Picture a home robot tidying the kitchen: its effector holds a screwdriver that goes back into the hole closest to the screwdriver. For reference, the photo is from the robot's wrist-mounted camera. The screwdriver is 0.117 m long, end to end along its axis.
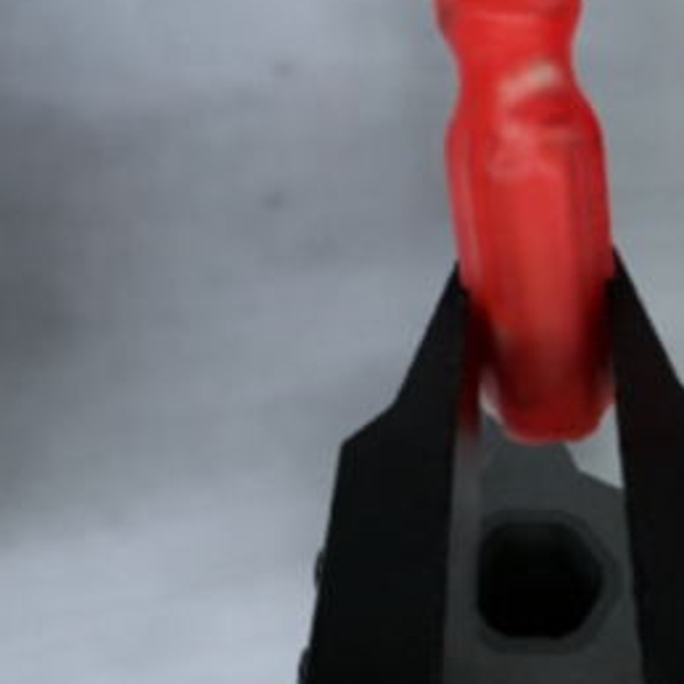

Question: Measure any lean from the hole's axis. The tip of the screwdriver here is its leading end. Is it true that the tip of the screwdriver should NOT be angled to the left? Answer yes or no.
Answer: no

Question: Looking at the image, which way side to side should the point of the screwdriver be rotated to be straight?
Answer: Left

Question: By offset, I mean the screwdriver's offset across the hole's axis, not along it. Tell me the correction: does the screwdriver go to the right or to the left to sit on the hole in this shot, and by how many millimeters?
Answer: To the left, 1.7 millimeters

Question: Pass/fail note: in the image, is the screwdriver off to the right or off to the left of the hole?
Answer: Off to the right

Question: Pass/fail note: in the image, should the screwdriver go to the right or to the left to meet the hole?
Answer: To the left
